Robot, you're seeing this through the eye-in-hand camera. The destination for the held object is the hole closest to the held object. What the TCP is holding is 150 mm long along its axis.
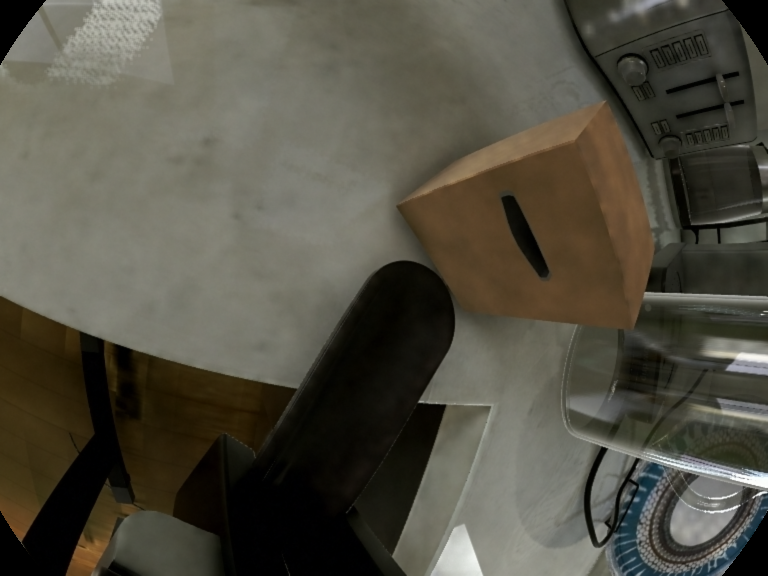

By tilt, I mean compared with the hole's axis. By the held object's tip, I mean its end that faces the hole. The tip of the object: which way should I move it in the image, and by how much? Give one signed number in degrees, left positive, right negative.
-12.4°
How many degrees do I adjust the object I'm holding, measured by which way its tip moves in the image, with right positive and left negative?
12.4°
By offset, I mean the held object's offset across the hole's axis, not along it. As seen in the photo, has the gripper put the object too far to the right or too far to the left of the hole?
It has put it too far to the left.
